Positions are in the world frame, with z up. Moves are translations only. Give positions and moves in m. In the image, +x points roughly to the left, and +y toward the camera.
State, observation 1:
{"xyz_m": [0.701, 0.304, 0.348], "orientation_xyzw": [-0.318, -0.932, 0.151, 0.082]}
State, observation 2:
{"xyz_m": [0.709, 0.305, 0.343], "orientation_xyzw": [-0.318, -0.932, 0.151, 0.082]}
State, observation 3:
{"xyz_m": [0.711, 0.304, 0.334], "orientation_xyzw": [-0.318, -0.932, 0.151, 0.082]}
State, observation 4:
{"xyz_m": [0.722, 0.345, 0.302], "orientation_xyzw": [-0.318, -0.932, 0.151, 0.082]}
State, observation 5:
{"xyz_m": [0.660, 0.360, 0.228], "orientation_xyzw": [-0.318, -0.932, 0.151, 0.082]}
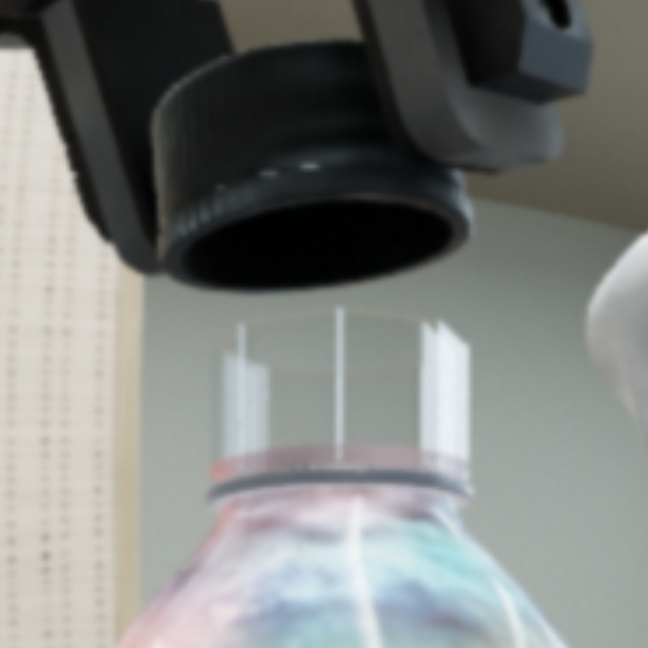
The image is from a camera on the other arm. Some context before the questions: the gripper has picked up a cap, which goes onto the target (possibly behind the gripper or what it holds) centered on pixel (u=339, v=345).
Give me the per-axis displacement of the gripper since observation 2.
[-0.049, 0.055, -0.115]
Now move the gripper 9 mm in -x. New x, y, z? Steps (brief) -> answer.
Now at [0.660, 0.360, 0.228]
Move by [-0.009, 0.000, 0.000]
x: 0.660 - 0.009 = 0.651
y: 0.360 + 0.000 = 0.360
z: 0.228 + 0.000 = 0.228
Answer: [0.651, 0.360, 0.228]
